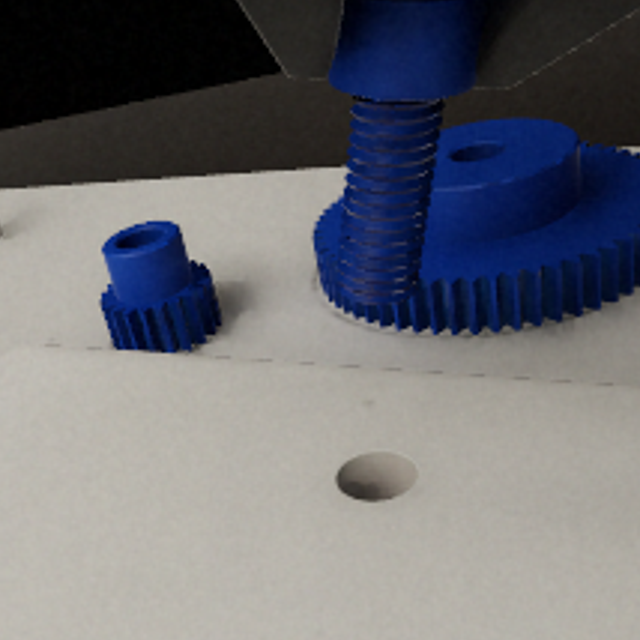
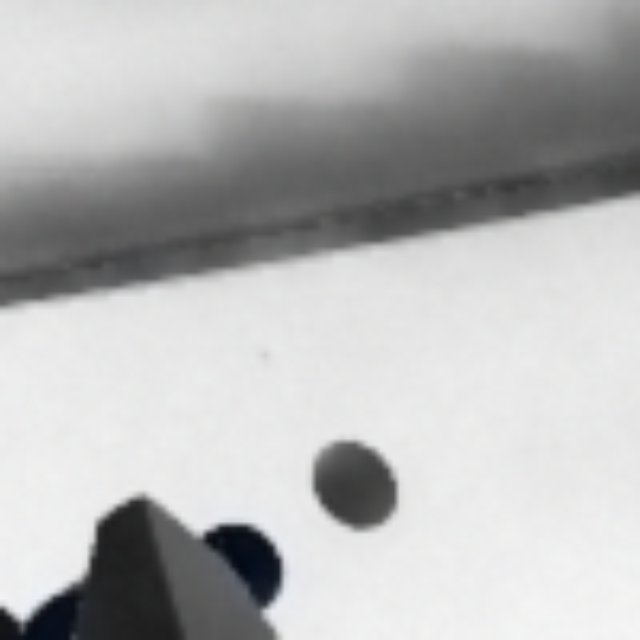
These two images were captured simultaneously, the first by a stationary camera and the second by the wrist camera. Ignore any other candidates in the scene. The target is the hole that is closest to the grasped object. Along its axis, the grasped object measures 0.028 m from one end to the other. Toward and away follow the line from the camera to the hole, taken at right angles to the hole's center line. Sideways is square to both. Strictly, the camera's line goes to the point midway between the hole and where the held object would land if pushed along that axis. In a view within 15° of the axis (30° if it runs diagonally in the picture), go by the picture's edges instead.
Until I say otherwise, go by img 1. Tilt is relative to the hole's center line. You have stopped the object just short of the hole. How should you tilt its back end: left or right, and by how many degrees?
Left, 14°
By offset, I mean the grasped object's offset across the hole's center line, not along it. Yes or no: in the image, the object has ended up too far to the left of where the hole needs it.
No
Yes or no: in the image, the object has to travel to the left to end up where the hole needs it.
Yes
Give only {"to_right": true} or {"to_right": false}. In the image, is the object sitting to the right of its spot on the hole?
{"to_right": true}
